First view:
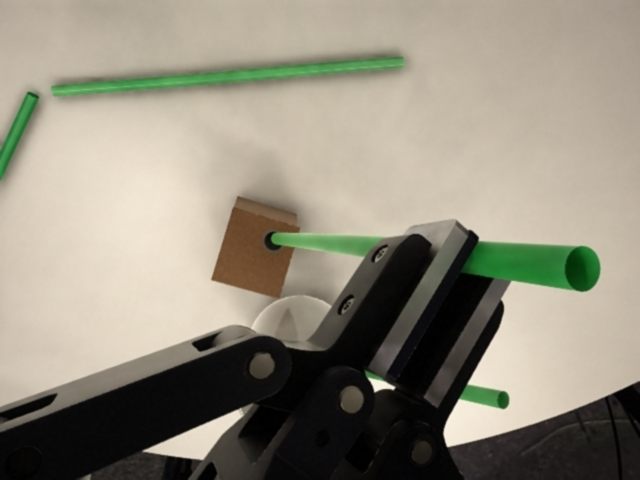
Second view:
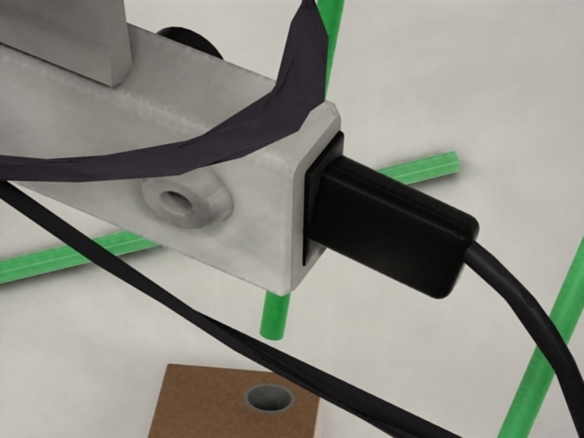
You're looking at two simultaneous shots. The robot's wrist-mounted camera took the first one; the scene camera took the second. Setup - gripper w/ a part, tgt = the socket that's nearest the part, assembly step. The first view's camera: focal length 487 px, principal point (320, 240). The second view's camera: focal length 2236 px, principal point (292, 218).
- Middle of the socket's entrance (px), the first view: (273, 241)
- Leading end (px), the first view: (276, 238)
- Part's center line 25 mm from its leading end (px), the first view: (285, 239)
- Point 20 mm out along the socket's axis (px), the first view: (275, 241)
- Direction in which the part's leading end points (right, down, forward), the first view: [-0.29, -0.02, 0.96]
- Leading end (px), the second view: (271, 333)
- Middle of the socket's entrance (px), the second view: (269, 398)
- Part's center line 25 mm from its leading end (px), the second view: (285, 263)
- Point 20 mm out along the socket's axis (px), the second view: (271, 344)
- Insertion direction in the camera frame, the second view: [-0.03, 0.86, 0.50]
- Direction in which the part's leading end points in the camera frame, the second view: [-0.16, 0.86, 0.48]
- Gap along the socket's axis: 22.4 mm
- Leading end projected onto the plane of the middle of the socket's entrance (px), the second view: (269, 394)
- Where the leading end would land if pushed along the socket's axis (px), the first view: (274, 238)
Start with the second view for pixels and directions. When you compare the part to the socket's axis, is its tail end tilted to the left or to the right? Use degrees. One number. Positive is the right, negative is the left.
8
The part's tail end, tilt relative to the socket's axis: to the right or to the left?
Right
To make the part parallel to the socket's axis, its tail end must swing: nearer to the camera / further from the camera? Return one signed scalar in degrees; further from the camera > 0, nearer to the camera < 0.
-1
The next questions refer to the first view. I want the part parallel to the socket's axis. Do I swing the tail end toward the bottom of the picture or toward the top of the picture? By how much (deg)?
0 degrees
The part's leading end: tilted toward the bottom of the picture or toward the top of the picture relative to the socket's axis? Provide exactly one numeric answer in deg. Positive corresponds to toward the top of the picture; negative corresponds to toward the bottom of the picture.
0
